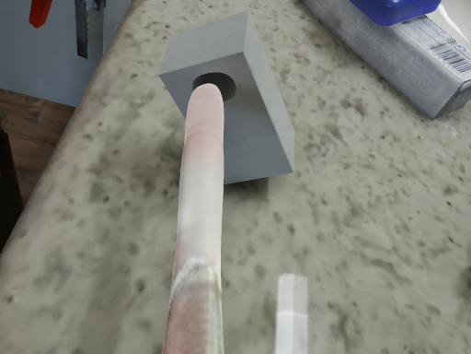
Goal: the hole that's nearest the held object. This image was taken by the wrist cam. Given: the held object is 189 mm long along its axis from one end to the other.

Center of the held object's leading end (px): (206, 89)
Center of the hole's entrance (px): (214, 88)
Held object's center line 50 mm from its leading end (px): (200, 202)
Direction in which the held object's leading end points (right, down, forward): [-0.01, -0.72, 0.69]
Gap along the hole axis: 1 mm
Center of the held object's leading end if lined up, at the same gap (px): (213, 89)
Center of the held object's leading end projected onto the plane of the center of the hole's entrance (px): (206, 88)
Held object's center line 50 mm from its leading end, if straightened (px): (181, 208)
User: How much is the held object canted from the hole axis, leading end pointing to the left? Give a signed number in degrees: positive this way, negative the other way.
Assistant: 5.2
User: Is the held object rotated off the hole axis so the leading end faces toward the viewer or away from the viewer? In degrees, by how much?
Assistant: Away, 4.6°
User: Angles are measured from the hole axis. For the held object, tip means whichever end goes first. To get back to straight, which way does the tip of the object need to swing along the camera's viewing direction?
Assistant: Toward the camera
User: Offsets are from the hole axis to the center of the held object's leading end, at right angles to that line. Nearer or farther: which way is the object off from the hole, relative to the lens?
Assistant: Farther
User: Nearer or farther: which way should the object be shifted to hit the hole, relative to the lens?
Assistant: Nearer
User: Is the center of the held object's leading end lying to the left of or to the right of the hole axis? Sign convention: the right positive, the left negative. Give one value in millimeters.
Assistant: -2
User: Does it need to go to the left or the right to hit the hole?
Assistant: right
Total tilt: 6.9°
